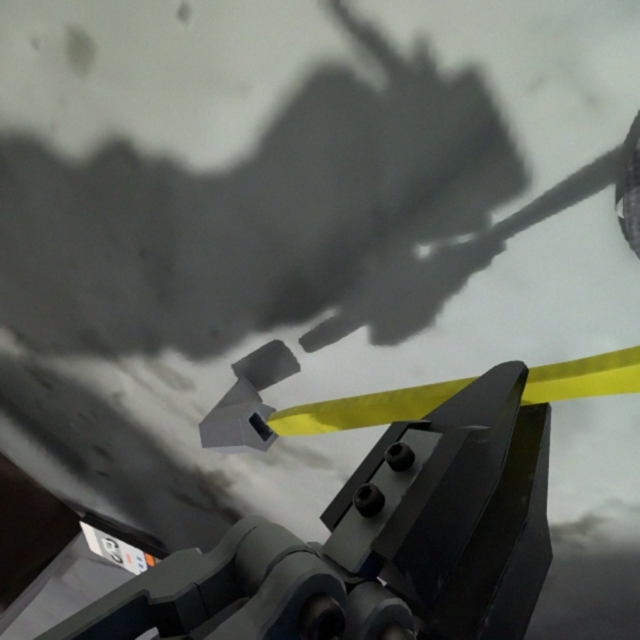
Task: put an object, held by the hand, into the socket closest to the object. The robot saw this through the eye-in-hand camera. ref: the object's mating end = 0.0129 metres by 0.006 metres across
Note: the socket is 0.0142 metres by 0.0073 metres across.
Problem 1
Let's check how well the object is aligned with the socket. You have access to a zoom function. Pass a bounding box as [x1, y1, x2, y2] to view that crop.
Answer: [220, 370, 340, 490]
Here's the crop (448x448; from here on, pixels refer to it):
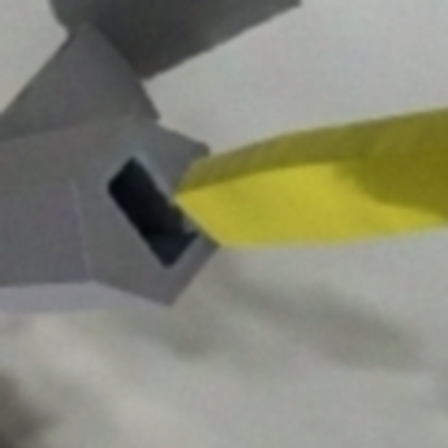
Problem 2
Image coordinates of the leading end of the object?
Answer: (205, 204)
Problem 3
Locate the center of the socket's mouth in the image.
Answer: (153, 209)
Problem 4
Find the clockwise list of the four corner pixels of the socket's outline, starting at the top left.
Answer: (139, 147), (201, 231), (167, 272), (103, 187)
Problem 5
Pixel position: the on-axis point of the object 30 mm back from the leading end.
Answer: (368, 180)
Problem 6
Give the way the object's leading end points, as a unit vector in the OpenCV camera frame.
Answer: [-0.67, 0.28, 0.69]
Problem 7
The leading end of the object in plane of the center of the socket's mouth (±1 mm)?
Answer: No
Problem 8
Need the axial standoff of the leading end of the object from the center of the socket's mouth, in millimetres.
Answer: 11 mm
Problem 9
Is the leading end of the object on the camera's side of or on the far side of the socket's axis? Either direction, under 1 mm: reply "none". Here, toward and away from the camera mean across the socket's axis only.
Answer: none
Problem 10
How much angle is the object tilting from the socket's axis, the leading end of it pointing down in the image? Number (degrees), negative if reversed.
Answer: +0.7
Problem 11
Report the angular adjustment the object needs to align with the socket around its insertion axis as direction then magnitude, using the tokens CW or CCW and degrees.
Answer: CW 8.8
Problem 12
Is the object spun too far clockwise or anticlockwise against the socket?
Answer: anticlockwise
